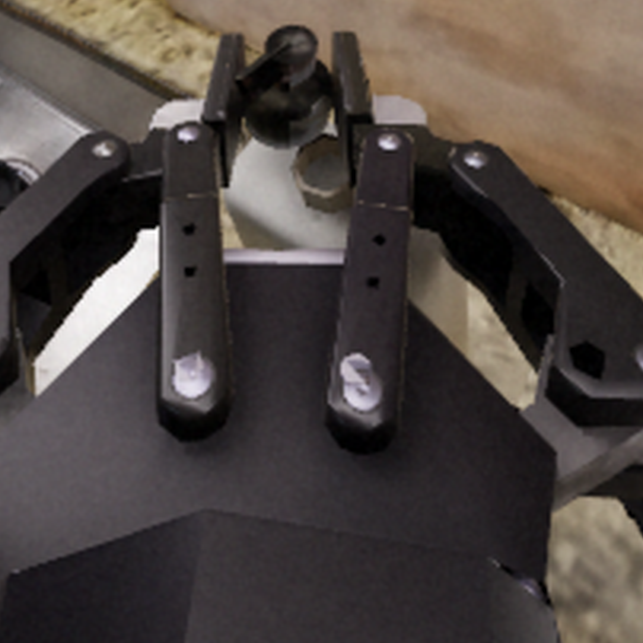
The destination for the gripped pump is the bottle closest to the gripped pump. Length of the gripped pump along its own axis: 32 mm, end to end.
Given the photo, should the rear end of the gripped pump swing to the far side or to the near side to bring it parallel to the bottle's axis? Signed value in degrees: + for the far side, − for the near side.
3
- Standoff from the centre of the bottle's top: 6.0 mm
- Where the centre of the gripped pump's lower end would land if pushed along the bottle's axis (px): (290, 125)

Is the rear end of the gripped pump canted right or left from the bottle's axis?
Right

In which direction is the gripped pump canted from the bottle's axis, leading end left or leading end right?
Left
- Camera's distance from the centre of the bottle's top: 20.5 cm
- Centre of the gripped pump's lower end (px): (287, 113)
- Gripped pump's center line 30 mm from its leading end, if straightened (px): (268, 44)

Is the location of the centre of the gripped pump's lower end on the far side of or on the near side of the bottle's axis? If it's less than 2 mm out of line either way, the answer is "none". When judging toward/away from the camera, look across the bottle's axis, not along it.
Far side
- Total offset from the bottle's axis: 16.9 mm
